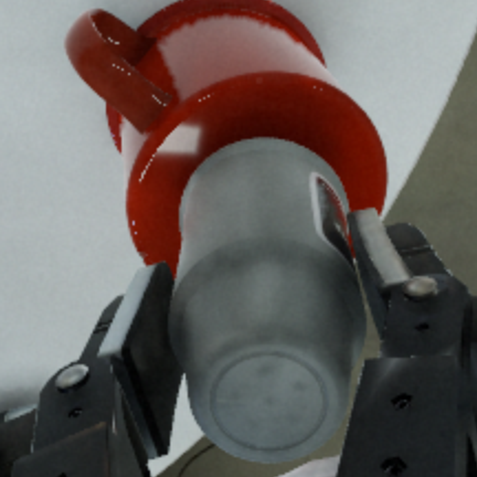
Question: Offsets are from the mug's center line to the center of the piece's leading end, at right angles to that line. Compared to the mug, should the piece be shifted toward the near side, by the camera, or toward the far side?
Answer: Toward the far side, 4.4 mm.

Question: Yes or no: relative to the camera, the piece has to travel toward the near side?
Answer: No

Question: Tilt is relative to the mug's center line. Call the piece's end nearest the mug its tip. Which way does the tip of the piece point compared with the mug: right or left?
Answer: Right

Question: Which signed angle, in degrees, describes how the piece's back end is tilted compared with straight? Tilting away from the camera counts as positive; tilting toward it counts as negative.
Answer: -11°

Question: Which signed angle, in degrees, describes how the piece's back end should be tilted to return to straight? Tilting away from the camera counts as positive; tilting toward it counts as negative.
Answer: +11°
